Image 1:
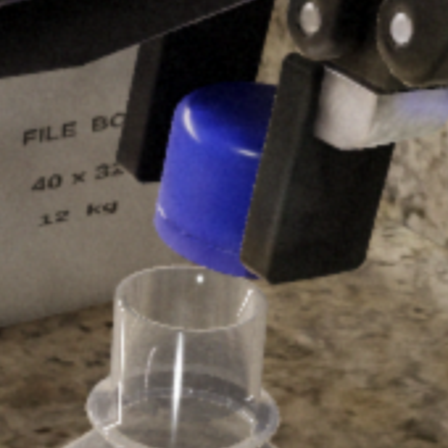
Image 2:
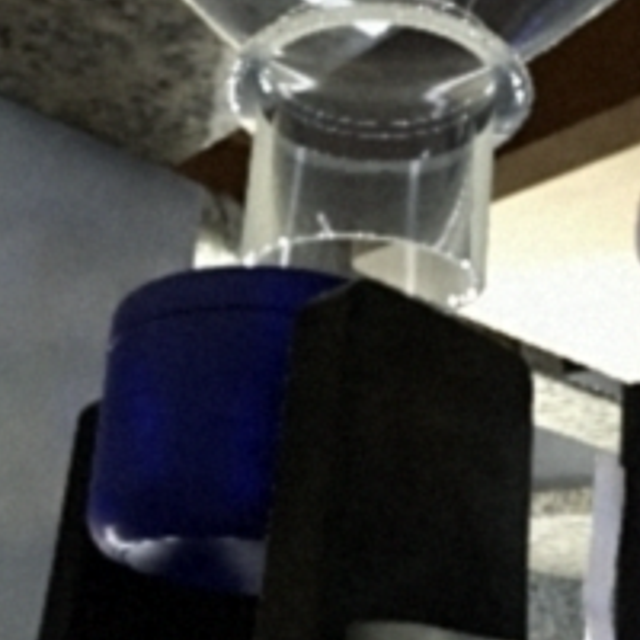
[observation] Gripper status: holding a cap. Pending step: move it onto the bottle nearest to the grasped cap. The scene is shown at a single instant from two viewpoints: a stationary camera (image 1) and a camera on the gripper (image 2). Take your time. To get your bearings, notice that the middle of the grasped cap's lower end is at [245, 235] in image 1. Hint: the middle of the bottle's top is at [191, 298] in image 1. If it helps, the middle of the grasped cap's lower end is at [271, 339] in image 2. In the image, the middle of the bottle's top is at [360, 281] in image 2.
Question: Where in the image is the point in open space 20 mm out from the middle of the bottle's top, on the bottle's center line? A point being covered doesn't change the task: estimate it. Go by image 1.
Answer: [200, 187]

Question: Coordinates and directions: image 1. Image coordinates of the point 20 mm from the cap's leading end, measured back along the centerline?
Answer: [266, 126]

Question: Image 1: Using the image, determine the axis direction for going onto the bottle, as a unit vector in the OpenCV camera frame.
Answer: [-0.08, 0.90, 0.44]

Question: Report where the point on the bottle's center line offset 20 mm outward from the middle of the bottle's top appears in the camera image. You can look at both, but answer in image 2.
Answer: [345, 471]

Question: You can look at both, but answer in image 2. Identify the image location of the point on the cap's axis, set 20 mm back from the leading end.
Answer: [254, 544]

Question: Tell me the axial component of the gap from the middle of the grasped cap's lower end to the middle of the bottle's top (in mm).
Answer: 9 mm

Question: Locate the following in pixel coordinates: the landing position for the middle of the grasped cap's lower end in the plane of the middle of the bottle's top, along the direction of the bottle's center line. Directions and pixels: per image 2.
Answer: [280, 250]

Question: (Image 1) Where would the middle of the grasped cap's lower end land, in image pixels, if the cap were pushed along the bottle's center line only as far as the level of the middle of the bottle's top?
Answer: [240, 285]

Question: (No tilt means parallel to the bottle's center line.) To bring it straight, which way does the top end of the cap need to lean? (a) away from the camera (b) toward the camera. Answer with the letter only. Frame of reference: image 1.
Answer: a

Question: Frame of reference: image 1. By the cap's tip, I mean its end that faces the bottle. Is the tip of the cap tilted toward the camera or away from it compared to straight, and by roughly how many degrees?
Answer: Away from the camera, 2°

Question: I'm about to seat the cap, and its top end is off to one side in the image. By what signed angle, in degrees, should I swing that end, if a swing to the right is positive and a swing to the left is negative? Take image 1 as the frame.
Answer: -5°

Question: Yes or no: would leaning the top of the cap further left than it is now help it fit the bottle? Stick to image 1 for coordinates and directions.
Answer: yes

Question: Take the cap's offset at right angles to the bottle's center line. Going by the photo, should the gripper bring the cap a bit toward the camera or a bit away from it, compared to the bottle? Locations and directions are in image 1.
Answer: A bit toward the camera, 7 mm.

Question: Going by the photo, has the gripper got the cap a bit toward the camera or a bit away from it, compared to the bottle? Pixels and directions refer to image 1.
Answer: A bit away from the camera, 7 mm.

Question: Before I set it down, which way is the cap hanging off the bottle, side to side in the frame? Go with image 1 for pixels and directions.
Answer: Right

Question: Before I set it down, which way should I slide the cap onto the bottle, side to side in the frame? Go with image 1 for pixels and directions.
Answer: Left

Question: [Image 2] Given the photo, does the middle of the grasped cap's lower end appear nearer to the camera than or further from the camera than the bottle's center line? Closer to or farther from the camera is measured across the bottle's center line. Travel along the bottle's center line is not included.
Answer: Nearer
